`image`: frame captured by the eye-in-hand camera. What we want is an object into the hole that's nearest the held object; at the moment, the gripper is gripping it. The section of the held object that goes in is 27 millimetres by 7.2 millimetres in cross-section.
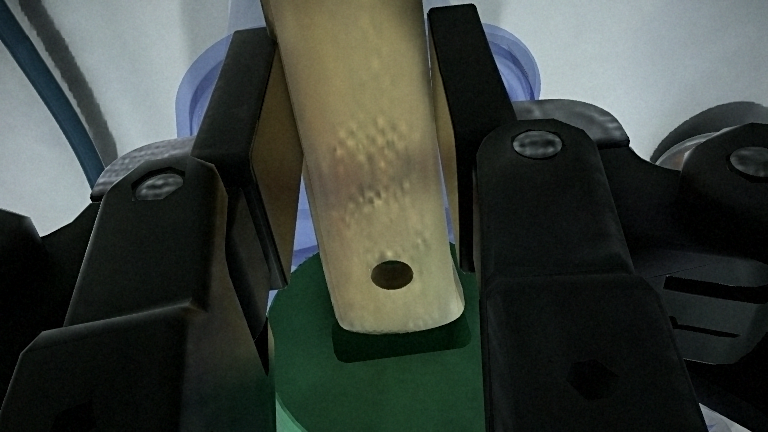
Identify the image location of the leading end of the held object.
(403, 323)

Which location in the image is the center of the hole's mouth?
(401, 334)

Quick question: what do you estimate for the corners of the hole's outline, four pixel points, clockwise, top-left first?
(329, 322), (462, 306), (475, 346), (336, 364)

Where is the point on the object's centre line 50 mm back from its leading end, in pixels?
(371, 133)

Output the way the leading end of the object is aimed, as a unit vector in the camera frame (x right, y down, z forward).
[0.13, 0.74, 0.66]

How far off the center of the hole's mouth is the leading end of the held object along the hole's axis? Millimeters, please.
3.3 mm

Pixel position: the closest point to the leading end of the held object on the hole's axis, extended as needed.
(403, 325)

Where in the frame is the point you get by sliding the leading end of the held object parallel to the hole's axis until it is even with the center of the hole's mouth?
(402, 332)

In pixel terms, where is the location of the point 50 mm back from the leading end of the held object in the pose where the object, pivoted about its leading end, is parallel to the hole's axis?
(430, 152)

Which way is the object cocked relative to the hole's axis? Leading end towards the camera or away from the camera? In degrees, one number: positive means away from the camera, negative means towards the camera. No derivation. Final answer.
-5

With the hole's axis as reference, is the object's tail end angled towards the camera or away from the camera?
Away

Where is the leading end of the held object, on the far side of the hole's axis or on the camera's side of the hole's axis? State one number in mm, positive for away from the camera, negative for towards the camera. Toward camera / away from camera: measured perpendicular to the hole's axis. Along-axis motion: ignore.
0.6

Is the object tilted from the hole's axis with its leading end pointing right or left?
Right

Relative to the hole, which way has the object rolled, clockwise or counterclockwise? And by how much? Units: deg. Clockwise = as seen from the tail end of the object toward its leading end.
Clockwise, 8 degrees

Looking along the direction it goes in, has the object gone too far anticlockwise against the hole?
No
